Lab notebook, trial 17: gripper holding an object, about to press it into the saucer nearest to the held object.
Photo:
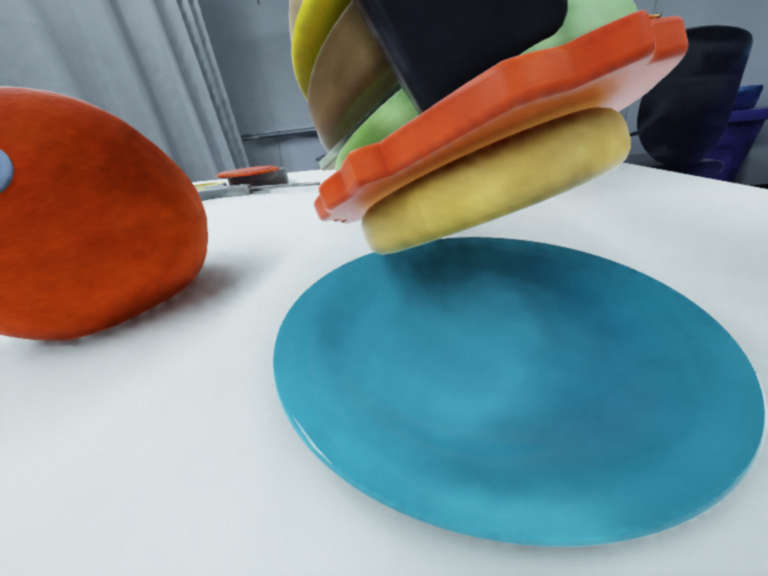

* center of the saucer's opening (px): x=468, y=301
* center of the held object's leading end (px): x=484, y=218
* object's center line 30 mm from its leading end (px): x=446, y=101
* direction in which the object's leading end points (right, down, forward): [0.36, 0.92, 0.14]
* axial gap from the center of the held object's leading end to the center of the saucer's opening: 19 mm
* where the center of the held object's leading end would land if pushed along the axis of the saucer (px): x=479, y=280
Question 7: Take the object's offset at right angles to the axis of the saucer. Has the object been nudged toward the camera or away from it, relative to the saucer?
Away from it
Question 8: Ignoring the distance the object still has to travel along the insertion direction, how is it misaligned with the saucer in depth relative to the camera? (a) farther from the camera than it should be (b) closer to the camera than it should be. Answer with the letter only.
a
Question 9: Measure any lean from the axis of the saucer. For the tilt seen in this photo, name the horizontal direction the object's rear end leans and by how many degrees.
Left, 21°
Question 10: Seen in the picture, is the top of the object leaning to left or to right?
left
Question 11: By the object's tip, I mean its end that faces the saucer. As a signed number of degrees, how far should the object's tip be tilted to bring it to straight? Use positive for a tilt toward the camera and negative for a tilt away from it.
-14°
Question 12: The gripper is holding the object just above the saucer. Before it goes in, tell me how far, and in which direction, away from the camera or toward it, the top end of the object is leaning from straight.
14 degrees, away from the camera
